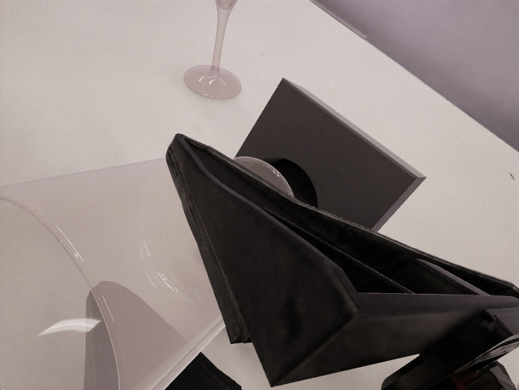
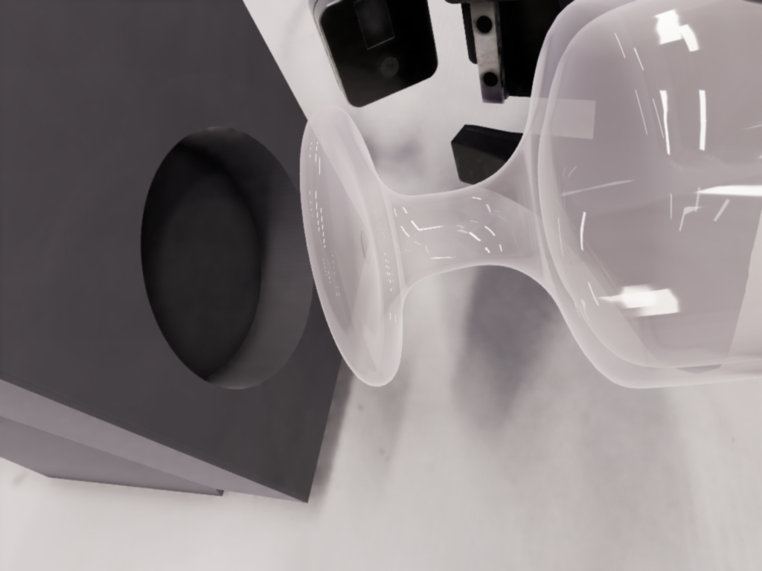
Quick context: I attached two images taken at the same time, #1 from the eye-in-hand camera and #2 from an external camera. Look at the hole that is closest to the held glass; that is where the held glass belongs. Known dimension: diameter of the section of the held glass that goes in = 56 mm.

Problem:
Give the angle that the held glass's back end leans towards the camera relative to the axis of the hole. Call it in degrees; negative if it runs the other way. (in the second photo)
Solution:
-10
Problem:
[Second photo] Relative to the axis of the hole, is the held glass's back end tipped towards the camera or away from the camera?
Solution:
away
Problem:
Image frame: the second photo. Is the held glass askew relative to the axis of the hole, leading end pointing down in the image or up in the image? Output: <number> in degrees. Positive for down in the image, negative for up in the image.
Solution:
+6
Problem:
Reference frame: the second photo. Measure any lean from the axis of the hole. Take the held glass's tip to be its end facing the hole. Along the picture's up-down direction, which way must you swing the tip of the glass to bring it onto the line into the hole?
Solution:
Upward
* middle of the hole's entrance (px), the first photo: (273, 205)
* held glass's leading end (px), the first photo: (249, 208)
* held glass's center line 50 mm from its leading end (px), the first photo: (190, 239)
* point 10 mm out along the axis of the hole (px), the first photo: (264, 206)
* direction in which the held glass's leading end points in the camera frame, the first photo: [0.45, -0.22, 0.87]
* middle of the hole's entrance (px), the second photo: (249, 259)
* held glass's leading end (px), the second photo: (351, 249)
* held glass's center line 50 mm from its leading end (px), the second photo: (610, 200)
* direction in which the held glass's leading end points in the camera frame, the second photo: [-0.97, 0.16, 0.20]
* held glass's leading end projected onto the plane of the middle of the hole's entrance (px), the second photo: (249, 257)
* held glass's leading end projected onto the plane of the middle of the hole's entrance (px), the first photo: (273, 205)
